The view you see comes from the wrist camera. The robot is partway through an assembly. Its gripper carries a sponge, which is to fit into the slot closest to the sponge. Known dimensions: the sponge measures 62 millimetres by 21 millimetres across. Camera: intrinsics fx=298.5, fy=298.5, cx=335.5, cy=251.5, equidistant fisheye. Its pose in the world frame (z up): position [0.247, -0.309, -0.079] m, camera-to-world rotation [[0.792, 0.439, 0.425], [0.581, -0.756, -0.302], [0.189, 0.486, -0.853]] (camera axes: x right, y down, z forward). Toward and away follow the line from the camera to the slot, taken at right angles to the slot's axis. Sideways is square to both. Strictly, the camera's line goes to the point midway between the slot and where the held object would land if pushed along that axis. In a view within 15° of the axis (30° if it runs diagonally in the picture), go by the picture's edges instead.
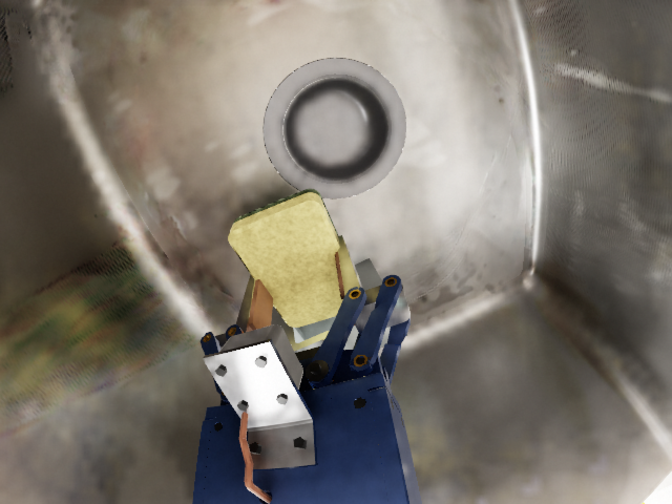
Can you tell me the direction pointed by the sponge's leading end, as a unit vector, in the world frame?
[0.84, -0.54, -0.06]

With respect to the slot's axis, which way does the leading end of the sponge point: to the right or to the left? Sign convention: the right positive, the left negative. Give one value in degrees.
-1

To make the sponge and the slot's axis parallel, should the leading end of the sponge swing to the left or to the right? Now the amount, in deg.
1 degree right

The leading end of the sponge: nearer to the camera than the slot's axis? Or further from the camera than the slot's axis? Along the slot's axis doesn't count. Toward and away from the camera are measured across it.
further

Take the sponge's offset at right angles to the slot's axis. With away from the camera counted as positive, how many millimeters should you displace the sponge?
-6.2 mm

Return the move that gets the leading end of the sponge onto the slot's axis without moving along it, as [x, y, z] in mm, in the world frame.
[0.4, 0.7, 6.1]

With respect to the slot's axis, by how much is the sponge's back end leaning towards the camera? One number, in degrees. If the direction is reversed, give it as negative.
4

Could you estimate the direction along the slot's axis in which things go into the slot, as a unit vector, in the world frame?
[0.86, -0.51, 0.00]

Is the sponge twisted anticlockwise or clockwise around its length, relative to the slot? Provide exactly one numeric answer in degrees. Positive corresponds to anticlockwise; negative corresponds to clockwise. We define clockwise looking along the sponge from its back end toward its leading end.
-8
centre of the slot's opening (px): (330, 317)
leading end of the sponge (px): (326, 310)
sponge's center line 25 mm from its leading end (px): (314, 289)
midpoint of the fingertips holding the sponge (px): (301, 261)
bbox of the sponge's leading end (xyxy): [293, 290, 363, 329]
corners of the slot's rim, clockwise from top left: (292, 324), (364, 291), (372, 310), (295, 344)
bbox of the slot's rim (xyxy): [292, 291, 372, 344]
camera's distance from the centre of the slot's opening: 23.3 cm
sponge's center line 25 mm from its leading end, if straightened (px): (313, 288)
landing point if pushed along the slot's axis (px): (328, 313)
